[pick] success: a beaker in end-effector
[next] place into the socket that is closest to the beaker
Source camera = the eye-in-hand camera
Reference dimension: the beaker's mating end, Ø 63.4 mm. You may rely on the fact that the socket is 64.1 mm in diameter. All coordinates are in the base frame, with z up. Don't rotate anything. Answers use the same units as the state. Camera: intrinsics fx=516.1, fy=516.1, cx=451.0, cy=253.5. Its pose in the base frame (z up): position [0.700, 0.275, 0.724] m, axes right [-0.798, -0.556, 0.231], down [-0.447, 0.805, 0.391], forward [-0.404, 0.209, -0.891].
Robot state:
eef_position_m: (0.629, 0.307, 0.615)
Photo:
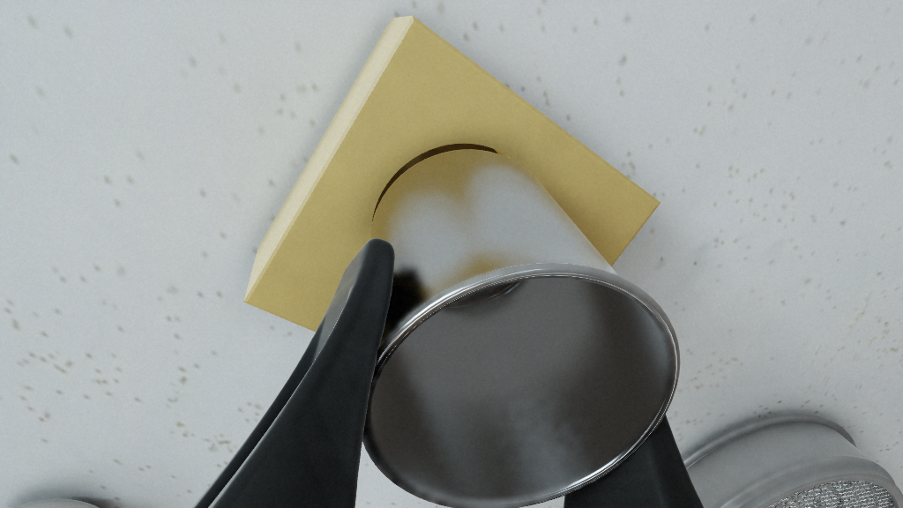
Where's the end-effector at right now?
(0.629, 0.307, 0.615)

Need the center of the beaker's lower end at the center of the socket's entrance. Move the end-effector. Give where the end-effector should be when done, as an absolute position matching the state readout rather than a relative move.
(0.625, 0.309, 0.603)
